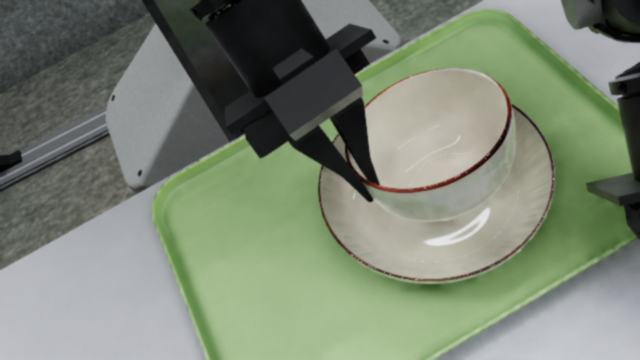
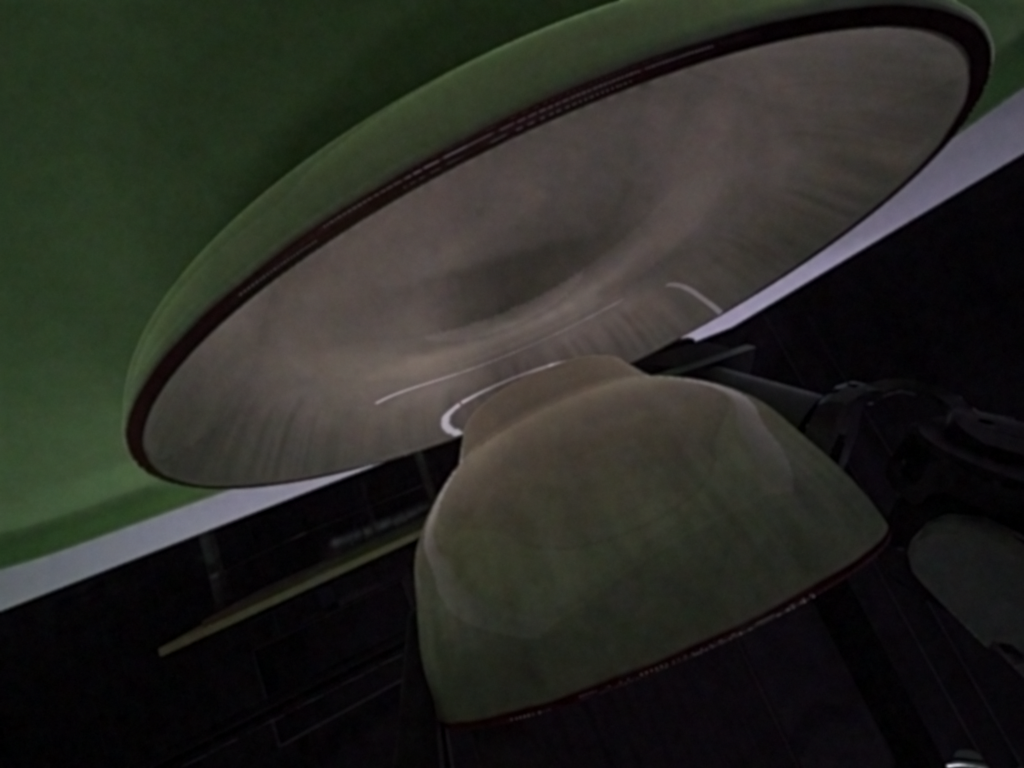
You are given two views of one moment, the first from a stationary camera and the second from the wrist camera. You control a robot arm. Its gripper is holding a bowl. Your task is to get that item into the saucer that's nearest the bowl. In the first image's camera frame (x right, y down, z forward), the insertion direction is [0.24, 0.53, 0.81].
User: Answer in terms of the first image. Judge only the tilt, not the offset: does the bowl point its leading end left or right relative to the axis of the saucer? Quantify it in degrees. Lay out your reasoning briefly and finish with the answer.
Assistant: Leading end at x=450, y=189
50 mm back along its center line: x=431, y=144
If it were straight, that would be at x=444, y=151
The difference has a component of 12.3 px left
At about 1.5 px/mm, that's 12.3 / 1.5 = 8.2 mm
Its rear end leans asin(8.2 / 50) = 9° that way, so its leading end points right
Final answer: 9° right
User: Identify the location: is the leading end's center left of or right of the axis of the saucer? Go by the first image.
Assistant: right
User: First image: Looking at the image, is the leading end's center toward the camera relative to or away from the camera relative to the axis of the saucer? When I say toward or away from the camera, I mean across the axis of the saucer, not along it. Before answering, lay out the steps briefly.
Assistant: The first image: leading end at x=450, y=189, saucer at x=430, y=173
The second image: leading end at x=546, y=405, saucer at x=552, y=360
Let g be the gap along the axis, d the offset away from the first image's camera, and s the offset to the right in the first image
s ≈ 12.4 mm
In the first image it looks -14.5 mm out along the axis: 0.55 g + 0.84 d - 0.02 s = -14.5
In the second image it looks 12.7 mm out along the axis: 0.98 g - 0.13 d + 0.14 s = 12.7
Solving: g = 8.2 mm, d = -22.4 mm
Final answer: toward
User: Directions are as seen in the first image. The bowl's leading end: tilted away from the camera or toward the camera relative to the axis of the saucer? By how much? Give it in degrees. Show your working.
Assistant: If it were straight, the bowl would be seen about 32° from end-on
It's seen about 43° from end-on
Its rear end leans 43 - 32 = 11° away from the camera, so its leading end points toward the camera
Final answer: 11° toward
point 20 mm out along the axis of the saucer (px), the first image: x=428, y=159
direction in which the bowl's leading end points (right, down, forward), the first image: [0.40, 0.64, 0.66]
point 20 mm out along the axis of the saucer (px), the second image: x=583, y=426
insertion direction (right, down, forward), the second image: [-0.39, -0.90, 0.18]
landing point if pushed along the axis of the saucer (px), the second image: x=536, y=383
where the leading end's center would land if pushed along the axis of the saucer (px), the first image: x=451, y=195
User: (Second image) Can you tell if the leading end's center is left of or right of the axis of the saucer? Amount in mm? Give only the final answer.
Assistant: 7.5 mm left
